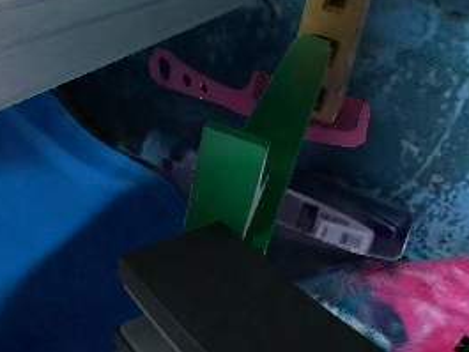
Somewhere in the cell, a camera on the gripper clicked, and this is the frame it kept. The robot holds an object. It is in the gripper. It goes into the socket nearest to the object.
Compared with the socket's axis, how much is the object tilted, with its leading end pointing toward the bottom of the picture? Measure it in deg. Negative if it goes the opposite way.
-3
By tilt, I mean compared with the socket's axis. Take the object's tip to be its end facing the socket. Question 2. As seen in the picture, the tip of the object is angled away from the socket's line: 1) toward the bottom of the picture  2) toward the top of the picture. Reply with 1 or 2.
2
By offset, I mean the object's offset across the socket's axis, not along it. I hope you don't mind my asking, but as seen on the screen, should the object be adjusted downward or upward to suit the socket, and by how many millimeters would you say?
Downward, 2 mm
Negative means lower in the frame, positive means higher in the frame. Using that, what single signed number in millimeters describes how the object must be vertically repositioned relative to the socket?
-2 mm
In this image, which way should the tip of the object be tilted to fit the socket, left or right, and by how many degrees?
Right, 8 degrees
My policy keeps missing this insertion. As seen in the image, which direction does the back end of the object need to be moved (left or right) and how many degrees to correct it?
Left, 8 degrees
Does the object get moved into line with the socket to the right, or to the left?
right
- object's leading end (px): (313, 49)
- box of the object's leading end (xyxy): [295, 31, 331, 67]
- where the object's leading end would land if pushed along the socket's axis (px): (315, 47)
